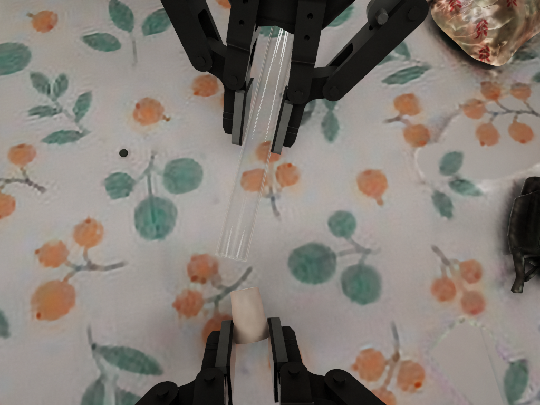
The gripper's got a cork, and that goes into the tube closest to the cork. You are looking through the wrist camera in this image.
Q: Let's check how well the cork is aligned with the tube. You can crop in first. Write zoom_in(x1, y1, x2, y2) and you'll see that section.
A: zoom_in(180, 220, 330, 370)
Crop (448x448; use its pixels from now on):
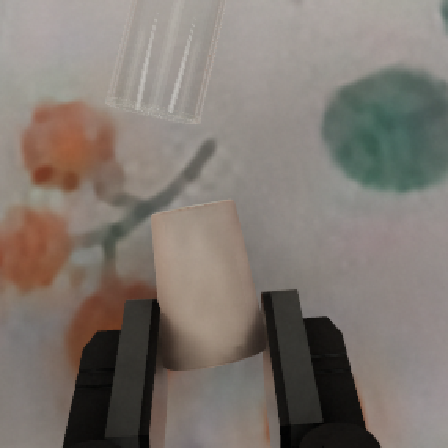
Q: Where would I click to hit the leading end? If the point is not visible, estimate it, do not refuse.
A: [192, 206]
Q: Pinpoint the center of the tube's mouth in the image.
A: [152, 114]
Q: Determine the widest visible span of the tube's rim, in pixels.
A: 84 px
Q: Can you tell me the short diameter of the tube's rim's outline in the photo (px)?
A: 5 px
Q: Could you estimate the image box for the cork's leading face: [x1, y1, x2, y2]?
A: [150, 198, 234, 214]
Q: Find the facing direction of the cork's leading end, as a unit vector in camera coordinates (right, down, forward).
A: [-0.18, -0.96, 0.23]
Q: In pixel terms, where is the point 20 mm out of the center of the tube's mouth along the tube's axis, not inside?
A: [128, 214]
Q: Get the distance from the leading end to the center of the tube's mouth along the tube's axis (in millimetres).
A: 16 mm
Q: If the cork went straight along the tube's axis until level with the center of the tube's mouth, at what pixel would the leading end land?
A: [210, 123]
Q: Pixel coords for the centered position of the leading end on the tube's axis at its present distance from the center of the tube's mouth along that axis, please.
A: [134, 192]
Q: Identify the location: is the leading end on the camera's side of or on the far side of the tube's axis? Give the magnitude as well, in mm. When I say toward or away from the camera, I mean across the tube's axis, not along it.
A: Can't tell exactly from this view: somewhere between 25 mm to the camera's side and 3 mm to the camera's side. A closer look or another angle would help.
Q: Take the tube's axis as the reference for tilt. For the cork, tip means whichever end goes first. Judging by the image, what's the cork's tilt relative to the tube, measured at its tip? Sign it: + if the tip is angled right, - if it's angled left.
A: -22°
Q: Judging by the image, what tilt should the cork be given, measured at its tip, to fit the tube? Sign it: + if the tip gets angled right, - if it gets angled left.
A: 22°
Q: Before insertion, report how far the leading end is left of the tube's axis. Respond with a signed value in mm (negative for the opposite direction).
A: -12
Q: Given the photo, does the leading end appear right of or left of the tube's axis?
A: right
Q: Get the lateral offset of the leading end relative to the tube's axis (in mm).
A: 16 mm
